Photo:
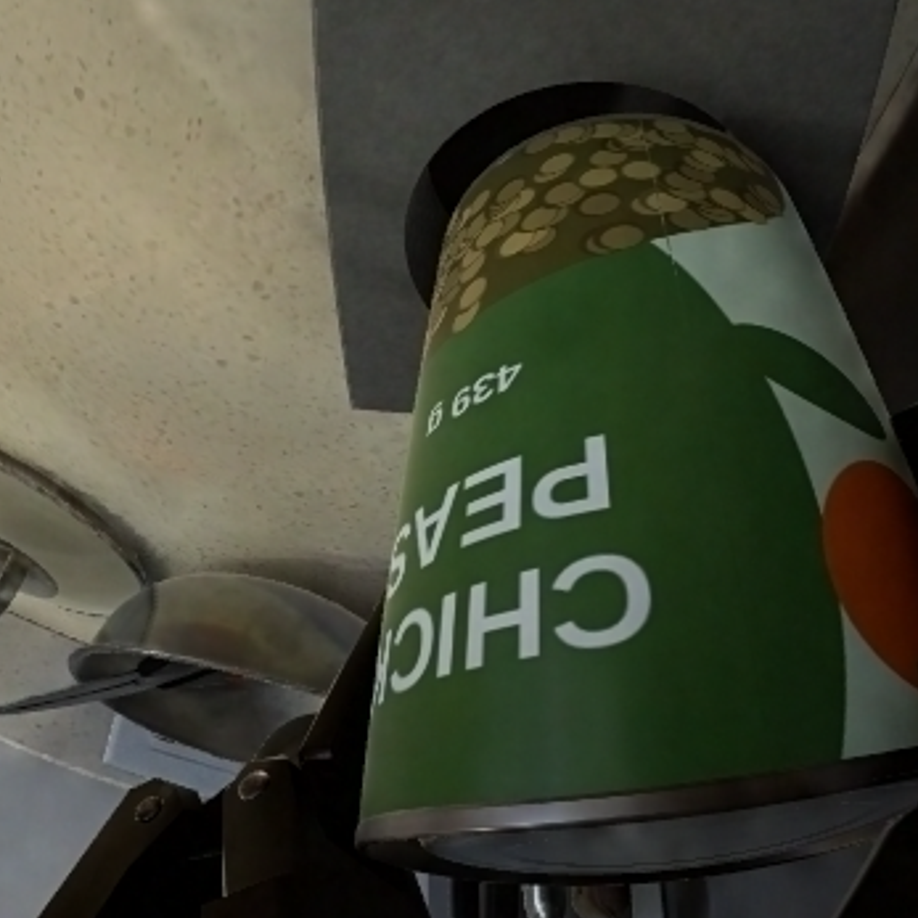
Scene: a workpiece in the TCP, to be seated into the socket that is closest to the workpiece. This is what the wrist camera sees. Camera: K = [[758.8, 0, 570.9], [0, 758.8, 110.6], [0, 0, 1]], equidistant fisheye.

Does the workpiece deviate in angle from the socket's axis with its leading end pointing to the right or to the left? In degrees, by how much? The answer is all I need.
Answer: right, 1°

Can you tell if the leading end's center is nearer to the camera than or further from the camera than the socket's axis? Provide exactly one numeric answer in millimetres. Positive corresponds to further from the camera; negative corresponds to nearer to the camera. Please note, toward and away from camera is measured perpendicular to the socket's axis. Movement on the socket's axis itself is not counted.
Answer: +5

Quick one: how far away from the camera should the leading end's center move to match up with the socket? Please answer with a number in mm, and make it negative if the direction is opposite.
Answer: -5
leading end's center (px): (623, 271)
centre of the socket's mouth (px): (588, 250)
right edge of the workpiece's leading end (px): (798, 245)
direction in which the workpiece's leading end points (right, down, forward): [-0.03, -0.46, 0.89]
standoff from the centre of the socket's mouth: 3 mm
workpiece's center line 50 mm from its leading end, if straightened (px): (655, 466)
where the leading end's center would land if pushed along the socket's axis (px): (621, 264)
